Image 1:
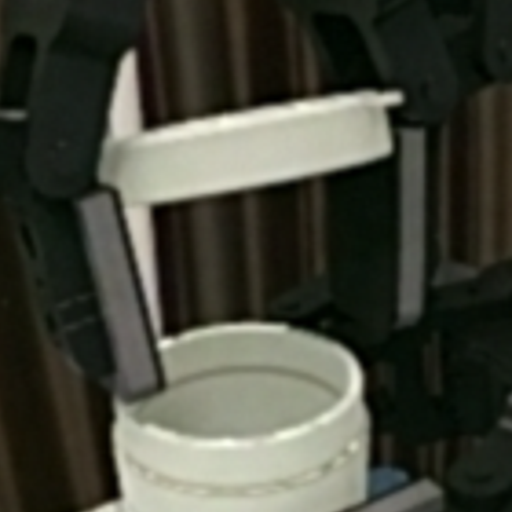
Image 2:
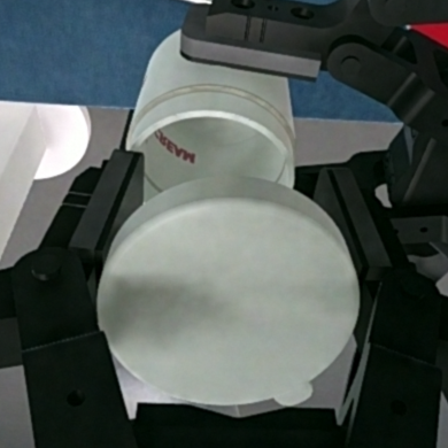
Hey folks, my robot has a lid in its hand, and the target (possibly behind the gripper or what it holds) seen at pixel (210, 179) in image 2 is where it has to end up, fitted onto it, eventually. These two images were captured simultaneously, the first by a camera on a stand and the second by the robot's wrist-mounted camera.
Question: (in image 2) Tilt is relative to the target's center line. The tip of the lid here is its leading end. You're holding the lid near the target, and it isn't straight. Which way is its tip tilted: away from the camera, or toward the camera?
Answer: away

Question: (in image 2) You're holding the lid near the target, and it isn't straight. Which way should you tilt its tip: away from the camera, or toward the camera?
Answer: toward

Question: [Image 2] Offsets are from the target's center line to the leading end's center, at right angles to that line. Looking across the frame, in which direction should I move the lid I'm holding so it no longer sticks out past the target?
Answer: To the left.

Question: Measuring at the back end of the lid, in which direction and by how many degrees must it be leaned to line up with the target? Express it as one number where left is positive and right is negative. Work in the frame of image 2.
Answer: +2°

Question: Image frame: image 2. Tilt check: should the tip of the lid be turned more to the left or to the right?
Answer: right

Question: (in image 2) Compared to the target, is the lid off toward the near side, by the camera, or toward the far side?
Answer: Toward the near side, 3 mm.

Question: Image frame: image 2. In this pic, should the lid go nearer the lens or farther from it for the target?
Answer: Farther

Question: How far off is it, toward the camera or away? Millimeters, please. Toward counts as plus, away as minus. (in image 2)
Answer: +3 mm
